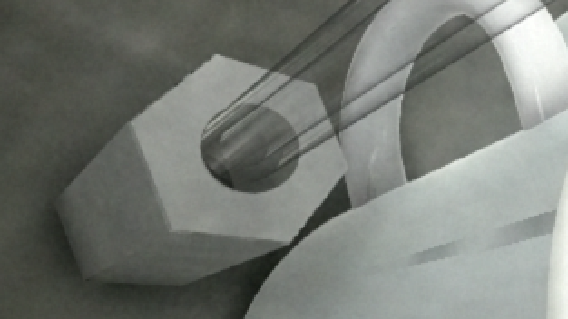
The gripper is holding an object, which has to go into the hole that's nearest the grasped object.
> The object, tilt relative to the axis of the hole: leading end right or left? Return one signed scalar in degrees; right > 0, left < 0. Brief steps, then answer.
Leading end at (244, 146)
30 mm back along its center line: (357, 63)
If it were straight, that would be at (360, 66)
The difference has a component of 3.1 px left
At about 9.67 px/mm, that's 3.1 / 9.67 = 0.3 mm
Its rear end leans asin(0.3 / 30) = 1° that way, so its leading end points right
=> 1

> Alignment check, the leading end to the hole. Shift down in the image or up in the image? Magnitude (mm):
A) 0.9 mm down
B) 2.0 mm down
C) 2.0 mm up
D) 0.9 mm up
D

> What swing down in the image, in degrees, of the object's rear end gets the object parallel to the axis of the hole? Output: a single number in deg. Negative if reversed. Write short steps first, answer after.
Leading end at (244, 146)
30 mm back along its center line: (357, 63)
If it were straight, that would be at (360, 66)
The difference has a component of 2.4 px up in the image
At about 8.4 px/mm, that's 2.4 / 8.4 = 0.3 mm
Its rear end leans asin(0.3 / 30) = 1° that way, so its leading end points down in the image
=> 1
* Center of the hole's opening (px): (253, 147)
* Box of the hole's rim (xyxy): [200, 104, 299, 193]
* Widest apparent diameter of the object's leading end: 82 px
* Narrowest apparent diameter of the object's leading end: 71 px
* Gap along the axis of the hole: 2.0 mm
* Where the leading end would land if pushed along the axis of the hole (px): (238, 150)
